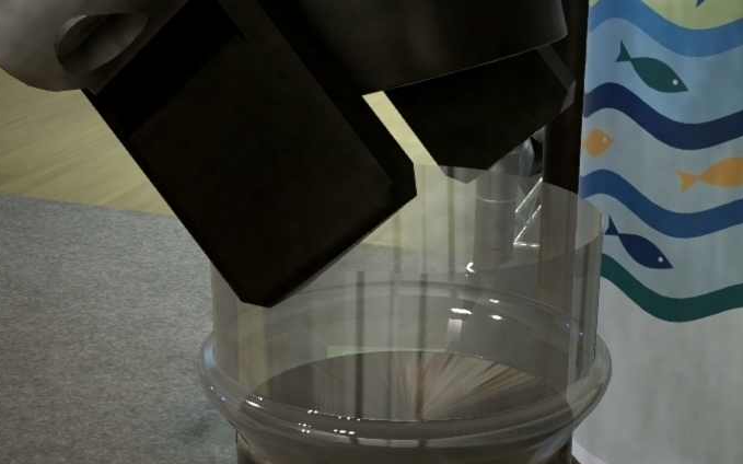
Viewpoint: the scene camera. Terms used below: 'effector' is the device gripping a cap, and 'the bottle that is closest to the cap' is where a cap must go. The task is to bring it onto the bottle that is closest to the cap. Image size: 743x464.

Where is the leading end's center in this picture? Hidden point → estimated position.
[353, 84]
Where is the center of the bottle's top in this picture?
[407, 343]
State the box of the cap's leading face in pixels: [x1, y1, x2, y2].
[133, 33, 568, 140]
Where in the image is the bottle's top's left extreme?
[196, 342]
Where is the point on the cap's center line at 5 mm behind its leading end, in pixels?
[342, 41]
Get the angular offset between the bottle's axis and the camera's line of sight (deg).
68.5
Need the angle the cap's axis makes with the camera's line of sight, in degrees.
87.0
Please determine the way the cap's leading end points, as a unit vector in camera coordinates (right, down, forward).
[0.22, 0.94, 0.27]
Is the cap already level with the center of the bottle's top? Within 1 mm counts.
no
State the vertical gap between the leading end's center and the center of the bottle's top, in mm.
32.3
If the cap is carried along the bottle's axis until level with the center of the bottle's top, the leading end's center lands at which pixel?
[354, 338]
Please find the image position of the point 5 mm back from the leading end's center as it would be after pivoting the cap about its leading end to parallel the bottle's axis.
[353, 41]
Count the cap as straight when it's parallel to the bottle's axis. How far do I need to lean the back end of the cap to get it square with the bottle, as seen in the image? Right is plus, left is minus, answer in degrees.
14.6°
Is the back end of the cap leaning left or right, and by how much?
Left, 14.6°
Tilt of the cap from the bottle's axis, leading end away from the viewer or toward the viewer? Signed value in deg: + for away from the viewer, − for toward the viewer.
-7.2
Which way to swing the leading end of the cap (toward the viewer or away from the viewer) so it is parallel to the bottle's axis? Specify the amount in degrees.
7.2° away
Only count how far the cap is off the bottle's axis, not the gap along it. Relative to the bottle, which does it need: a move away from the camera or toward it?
toward
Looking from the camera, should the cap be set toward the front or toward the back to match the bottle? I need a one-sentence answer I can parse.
It should be set toward the front.
